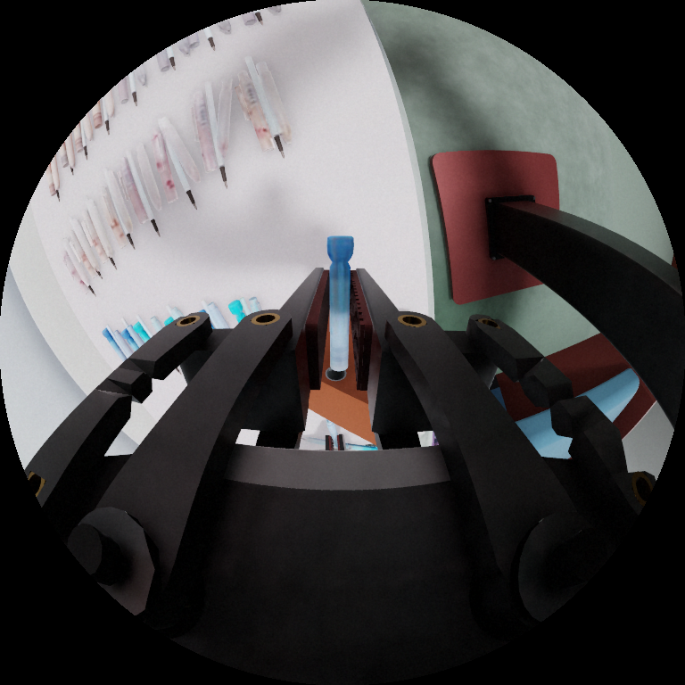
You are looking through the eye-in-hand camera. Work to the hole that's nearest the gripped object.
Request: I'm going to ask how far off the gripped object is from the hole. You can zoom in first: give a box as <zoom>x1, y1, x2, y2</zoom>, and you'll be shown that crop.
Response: <zoom>270, 300, 390, 420</zoom>
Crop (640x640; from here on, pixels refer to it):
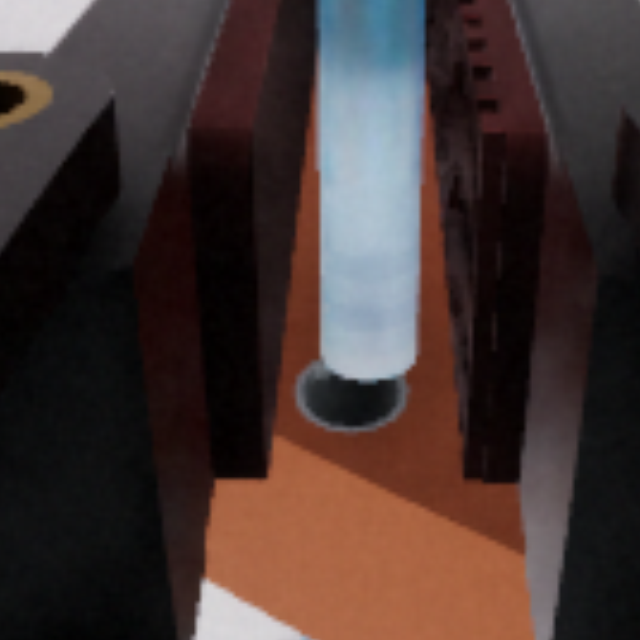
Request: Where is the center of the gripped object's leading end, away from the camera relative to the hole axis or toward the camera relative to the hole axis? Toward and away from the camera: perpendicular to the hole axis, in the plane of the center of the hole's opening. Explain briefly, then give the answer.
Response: Leading end at (368, 355), hole at (351, 391)
Gap along the axis ≈ 9.5 mm
Pushed straight in, it lands at (368, 413)
Its miss has a component of 21.7 px toward the camera
Scale that way ≈ 5.98 px/mm
Offset = 21.7 / 5.98 = 3.6 mm
Answer: toward
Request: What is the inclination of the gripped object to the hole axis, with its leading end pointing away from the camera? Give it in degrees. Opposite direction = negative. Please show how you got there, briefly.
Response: Leading end at (368, 355)
30 mm back along its center line: (370, 106)
If it were straight, that would be at (372, 134)
The difference has a component of 32.9 px away from the camera
At about 5.4 px/mm, that's 32.9 / 5.4 = 6.1 mm
Its back end leans asin(6.1 / 30) = 12° that way, so its leading end points toward the camera
Answer: -12
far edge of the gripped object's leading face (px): (369, 331)
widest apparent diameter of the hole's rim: 98 px
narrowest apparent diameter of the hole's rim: 69 px
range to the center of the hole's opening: 15.2 cm
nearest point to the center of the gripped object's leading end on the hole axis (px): (351, 333)
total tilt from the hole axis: 12°
